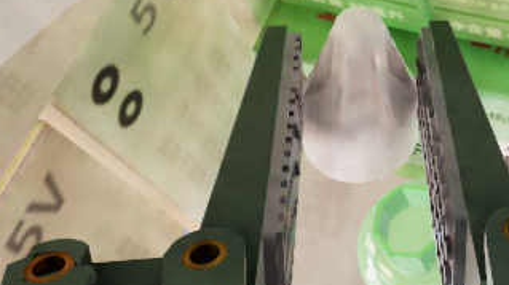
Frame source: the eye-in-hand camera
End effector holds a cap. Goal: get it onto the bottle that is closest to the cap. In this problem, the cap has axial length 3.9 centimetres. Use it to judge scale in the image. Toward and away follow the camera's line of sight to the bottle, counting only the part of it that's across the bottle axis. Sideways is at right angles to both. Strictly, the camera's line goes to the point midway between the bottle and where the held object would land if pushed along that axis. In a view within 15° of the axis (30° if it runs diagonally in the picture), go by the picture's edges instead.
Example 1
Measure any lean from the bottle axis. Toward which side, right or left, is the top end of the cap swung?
right
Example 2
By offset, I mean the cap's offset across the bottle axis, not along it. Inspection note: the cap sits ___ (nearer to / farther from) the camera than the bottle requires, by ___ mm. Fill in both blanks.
Farther from, 8.1 mm
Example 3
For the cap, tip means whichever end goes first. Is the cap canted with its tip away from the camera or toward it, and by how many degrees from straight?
Tip toward the camera, 9°
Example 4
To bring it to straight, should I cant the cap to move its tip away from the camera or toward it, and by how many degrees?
Tip away from the camera, 9°
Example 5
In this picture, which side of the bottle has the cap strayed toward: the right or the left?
It has strayed toward the left.
